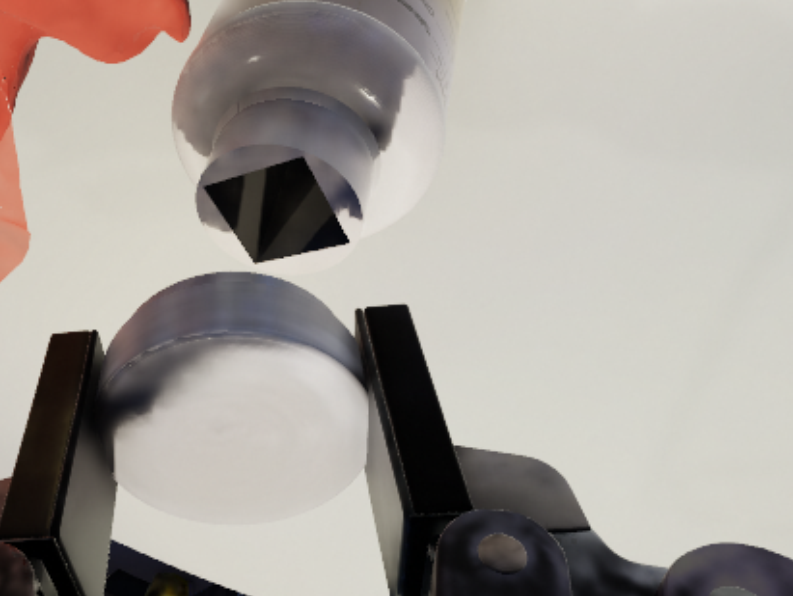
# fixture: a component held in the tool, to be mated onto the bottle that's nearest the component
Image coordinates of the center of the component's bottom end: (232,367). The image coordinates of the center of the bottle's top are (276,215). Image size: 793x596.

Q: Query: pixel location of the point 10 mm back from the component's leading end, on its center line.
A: (232,413)
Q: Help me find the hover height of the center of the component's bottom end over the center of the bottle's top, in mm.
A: 37.6
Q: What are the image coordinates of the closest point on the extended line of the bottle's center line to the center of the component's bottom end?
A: (223,374)
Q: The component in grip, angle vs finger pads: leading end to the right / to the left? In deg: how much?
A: 1.1 deg right
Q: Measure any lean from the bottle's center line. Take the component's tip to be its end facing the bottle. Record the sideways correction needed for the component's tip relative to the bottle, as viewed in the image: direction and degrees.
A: Right, 12.0°
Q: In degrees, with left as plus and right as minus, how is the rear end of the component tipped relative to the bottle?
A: -12.0°
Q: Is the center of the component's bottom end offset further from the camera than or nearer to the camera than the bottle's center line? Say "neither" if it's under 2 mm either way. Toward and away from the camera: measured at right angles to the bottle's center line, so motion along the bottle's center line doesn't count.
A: nearer
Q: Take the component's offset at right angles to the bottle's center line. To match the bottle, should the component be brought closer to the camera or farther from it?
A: Farther
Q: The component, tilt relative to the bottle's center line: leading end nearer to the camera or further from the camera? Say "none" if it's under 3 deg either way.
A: further
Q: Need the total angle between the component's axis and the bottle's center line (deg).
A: 19.6
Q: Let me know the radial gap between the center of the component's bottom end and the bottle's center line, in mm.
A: 2.8
